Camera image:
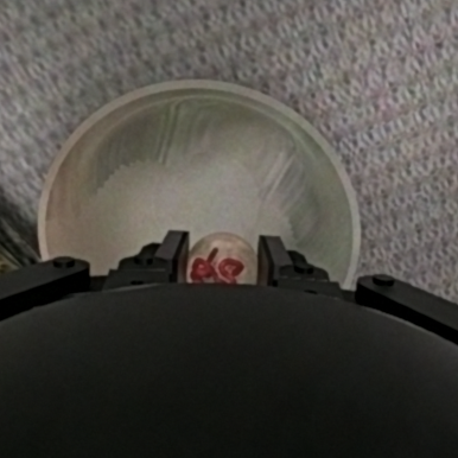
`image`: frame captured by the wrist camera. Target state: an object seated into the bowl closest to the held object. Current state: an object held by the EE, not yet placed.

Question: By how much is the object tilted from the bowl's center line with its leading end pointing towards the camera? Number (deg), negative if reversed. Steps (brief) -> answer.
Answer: If it were straight, the object would be seen about 25° from end-on
It's seen about 21° from end-on
Its tail end leans 25 - 21 = 4° towards the camera, so its leading end points away from the camera
So: -4

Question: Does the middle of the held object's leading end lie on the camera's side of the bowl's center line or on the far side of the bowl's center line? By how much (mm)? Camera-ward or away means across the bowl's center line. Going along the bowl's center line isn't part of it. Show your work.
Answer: Leading end at (222, 263), bowl at (198, 248)
Gap along the axis ≈ 15.7 mm
Pushed straight in, it lands at (223, 246)
Its miss has a component of 5.8 px towards the camera
Scale that way ≈ 2.45 px/mm
Offset = 5.8 / 2.45 = 2.4 mm
So: camera's side, 2.4 mm
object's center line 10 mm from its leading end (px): (222, 274)
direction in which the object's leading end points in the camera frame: [0.02, -0.35, 0.94]
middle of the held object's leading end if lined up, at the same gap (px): (194, 266)
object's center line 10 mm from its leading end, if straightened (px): (221, 276)
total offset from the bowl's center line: 9.6 mm
